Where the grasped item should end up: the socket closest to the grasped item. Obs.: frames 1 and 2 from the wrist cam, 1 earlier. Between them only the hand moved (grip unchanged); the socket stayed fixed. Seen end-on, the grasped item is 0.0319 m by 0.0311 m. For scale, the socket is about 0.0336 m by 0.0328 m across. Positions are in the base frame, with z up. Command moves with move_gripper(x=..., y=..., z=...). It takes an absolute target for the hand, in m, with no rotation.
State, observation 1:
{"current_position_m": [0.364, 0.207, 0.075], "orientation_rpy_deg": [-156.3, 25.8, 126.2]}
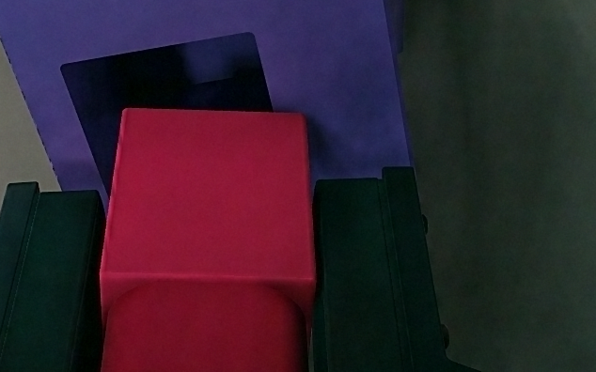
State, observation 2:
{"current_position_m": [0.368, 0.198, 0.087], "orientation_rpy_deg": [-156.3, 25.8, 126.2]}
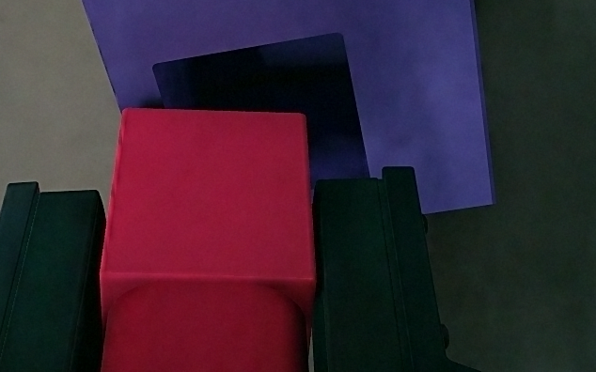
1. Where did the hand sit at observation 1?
[0.364, 0.207, 0.075]
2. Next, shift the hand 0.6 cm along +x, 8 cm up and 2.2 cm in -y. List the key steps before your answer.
Now at [0.368, 0.198, 0.087]
Move by [0.006, -0.022, 0.080]
x: 0.368 + 0.006 = 0.374
y: 0.198 - 0.022 = 0.176
z: 0.087 + 0.080 = 0.167
Final answer: move_gripper(x=0.374, y=0.176, z=0.167)
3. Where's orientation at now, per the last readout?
[-156.3, 25.8, 126.2]
